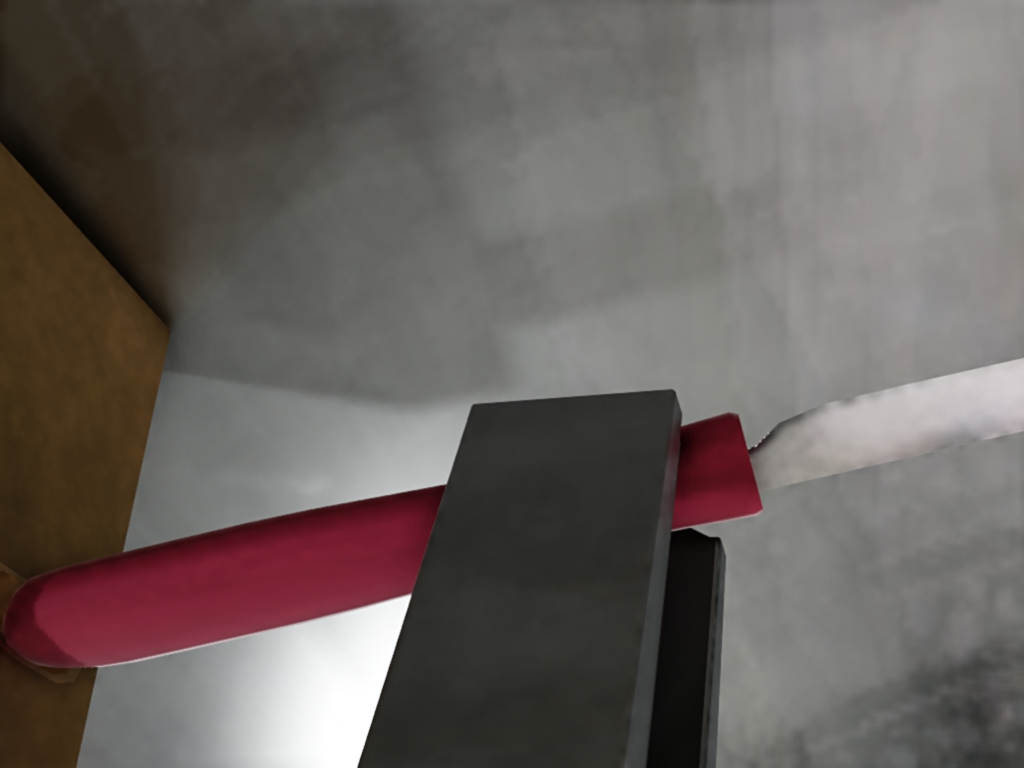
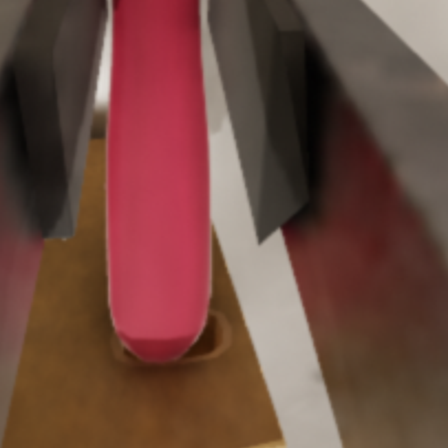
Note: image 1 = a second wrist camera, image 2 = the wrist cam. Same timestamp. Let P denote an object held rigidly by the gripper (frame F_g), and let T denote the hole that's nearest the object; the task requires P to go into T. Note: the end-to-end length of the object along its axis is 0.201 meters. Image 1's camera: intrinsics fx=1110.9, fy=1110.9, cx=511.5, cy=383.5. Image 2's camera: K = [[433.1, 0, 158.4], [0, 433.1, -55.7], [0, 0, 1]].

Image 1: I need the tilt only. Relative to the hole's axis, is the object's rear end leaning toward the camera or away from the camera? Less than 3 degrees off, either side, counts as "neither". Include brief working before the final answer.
If it were straight, the object would be seen about 51° from end-on
It's seen about 53° from end-on
Its rear end leans 53 - 51 = 2° away from the camera, so its leading end points toward the camera
So: neither

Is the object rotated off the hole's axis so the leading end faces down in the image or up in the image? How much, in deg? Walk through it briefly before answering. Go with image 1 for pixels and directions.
Leading end at (14, 636)
50 mm back along its center line: (358, 556)
If it were straight, that would be at (356, 580)
The difference has a component of 23.2 px up in the image
At about 8.08 px/mm, that's 23.2 / 8.08 = 2.9 mm
Its rear end leans asin(2.9 / 50) = 3° that way, so its leading end points down in the image
So: Down, 3 degrees

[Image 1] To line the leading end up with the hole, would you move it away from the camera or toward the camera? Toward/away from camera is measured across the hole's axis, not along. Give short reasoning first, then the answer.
Image 1: leading end at (14, 636), hole at (28, 623)
Image 2: leading end at (160, 351), hole at (171, 335)
Let g be the gap along the axis, d the offset away from image 1's camera, and s the offset downward in image 1
s ≈ 1.4 mm
In image 1 it looks -1.8 mm out along the axis: 0.78 g + 0.62 d = -1.8
In image 2 it looks -2.2 mm across the axis (right is positive): 0.76 d + 0.65 s = -2.2
Solving: g = 0.9 mm, d = -4.1 mm
So: Away
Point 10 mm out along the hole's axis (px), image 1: (90, 613)
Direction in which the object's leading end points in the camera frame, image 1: [-0.95, 0.24, 0.19]
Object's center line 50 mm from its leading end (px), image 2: (159, 130)
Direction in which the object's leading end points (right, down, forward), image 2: [0.01, 0.98, 0.18]
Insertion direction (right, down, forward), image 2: [0.01, 0.97, 0.25]
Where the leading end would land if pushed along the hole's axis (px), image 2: (160, 354)
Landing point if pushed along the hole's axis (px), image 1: (8, 637)

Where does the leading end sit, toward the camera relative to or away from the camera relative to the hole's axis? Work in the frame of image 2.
Toward
